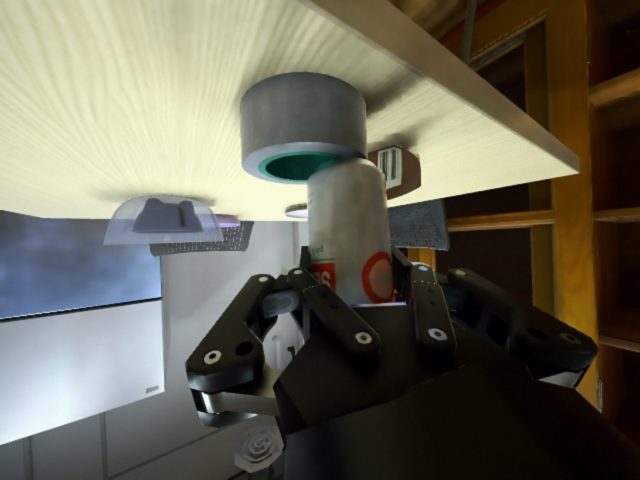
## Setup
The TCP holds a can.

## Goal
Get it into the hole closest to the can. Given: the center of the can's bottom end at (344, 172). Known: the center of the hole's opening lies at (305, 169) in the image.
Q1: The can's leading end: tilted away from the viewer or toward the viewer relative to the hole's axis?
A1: away

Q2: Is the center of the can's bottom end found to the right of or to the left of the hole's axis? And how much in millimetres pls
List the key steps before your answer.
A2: Leading end at (344, 172), hole at (305, 169)
Gap along the axis ≈ 4.3 mm
Pushed straight in, it lands at (344, 166)
Its miss has a component of 38.6 px to the right
Scale that way ≈ 1.32 px/mm
Offset = 38.6 / 1.32 = 29.2 mm
Answer: 29.2 mm right
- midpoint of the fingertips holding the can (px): (345, 255)
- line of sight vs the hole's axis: 72°
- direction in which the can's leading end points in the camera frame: [-0.03, -0.99, 0.13]
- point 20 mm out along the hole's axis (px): (306, 195)
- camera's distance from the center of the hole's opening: 17.8 cm
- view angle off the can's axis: 66°
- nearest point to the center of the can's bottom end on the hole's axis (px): (306, 175)
